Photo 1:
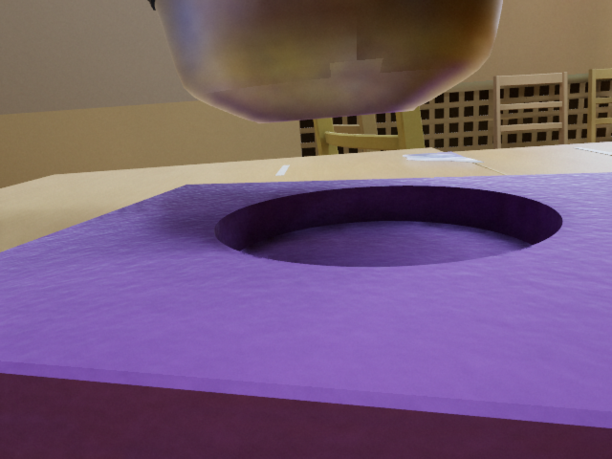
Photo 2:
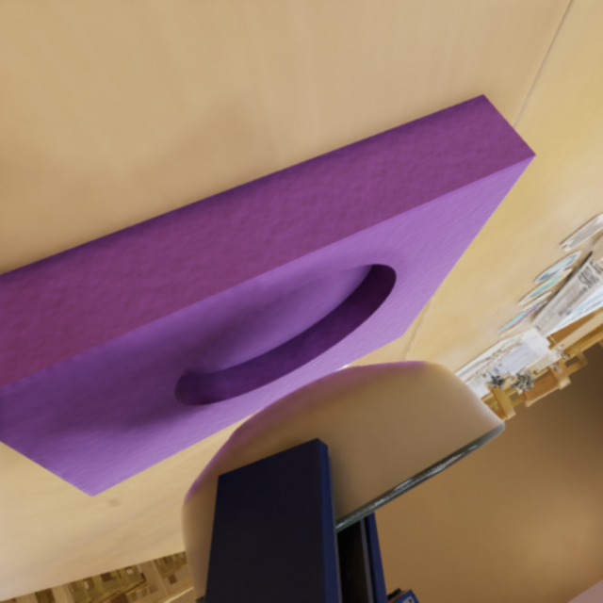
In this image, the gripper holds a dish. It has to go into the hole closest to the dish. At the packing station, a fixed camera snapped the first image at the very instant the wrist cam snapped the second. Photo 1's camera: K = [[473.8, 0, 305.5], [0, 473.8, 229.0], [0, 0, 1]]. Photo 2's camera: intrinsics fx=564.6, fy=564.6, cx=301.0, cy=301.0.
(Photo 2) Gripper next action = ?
Move the dish 8.3 mm to the right and 21.4 mm away from the viewer. Then slide it straight in.
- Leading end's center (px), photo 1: (335, 117)
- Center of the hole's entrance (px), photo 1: (378, 213)
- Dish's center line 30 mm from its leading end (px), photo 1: (327, 6)
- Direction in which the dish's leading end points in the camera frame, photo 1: [0.09, 0.96, 0.25]
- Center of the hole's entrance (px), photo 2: (290, 340)
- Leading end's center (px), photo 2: (298, 405)
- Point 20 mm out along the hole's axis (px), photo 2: (319, 389)
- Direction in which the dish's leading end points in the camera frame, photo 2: [-0.47, -0.82, 0.33]
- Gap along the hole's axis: 24.9 mm
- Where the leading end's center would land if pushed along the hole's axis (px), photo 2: (258, 336)
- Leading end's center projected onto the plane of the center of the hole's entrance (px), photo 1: (339, 200)
